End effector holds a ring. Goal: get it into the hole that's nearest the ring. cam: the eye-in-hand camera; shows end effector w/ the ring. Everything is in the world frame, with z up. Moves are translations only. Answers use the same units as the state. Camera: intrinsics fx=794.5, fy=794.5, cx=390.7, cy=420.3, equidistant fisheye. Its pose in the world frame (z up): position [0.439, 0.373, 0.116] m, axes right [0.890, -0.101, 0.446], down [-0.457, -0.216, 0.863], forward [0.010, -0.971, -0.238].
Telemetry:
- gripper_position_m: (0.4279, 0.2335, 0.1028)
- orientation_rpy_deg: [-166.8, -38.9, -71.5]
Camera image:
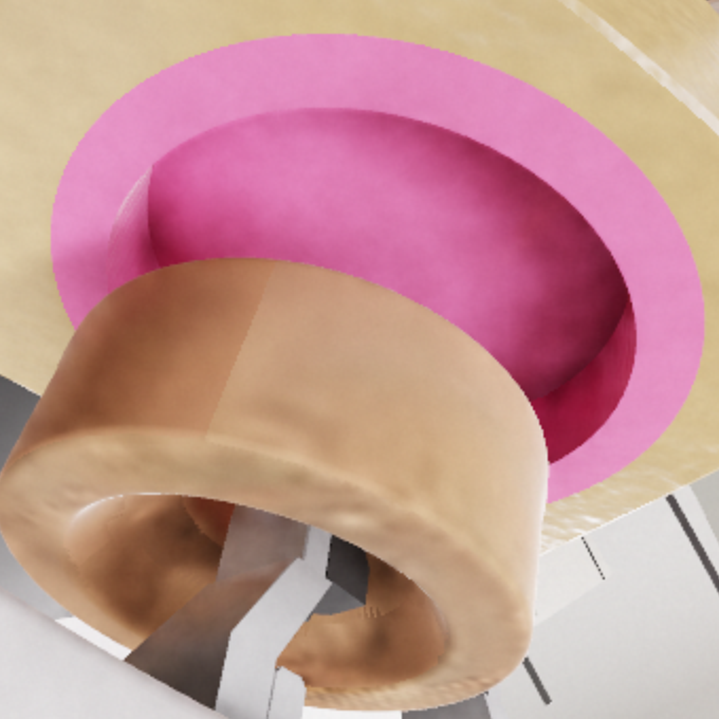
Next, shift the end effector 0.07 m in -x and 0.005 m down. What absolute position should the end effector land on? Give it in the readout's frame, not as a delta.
(0.3579, 0.2335, 0.0978)

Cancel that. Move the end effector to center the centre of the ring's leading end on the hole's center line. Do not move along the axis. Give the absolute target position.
(0.4376, 0.2444, 0.1035)
